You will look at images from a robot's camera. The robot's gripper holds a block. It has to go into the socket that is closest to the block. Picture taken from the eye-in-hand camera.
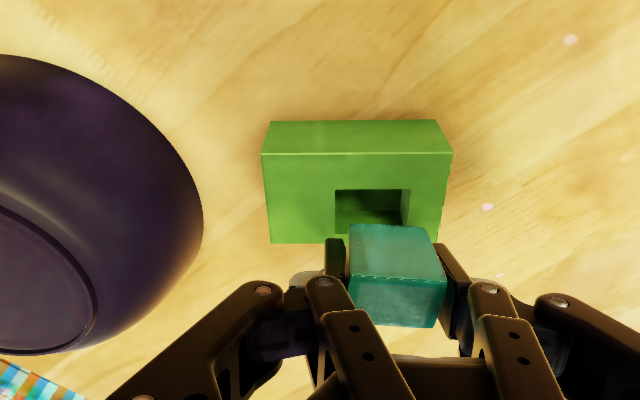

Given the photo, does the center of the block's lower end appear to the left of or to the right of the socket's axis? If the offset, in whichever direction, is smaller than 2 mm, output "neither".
Right
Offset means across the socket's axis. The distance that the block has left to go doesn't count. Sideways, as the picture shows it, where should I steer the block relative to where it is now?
Further left
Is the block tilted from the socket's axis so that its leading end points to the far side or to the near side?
Far side
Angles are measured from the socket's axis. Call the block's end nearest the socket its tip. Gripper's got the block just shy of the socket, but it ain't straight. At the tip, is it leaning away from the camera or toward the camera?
Away
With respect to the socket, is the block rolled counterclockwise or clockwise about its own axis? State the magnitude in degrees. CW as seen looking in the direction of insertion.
4.7 degrees clockwise
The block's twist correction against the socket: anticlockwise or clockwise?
The twist correction is anticlockwise.
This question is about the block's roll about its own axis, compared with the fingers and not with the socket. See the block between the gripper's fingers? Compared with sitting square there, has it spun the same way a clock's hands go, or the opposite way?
It has spun the same way as a clock's hands, by 1.6°.
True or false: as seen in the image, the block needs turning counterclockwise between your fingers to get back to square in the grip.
True
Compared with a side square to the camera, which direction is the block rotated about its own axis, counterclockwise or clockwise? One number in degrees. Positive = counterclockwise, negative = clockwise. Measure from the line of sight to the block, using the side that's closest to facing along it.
-16.2
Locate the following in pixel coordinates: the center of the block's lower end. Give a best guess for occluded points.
[383, 247]
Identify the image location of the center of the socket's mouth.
[371, 212]
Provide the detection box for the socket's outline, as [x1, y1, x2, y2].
[334, 188, 411, 234]
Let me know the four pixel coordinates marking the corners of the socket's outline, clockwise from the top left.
[334, 189], [411, 188], [405, 234], [334, 234]
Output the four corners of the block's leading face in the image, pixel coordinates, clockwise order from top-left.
[348, 220], [427, 226], [416, 273], [342, 267]
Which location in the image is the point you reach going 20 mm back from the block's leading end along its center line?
[388, 279]
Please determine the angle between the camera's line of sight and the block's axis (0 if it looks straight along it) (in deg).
37.2
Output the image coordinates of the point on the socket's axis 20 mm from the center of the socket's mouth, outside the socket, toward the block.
[375, 239]
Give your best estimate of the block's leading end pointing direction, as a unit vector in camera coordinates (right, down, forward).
[0.03, -0.50, 0.87]
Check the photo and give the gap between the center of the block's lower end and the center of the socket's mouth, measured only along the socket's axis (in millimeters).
23.6
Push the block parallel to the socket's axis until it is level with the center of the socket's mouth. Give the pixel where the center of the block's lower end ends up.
[377, 215]
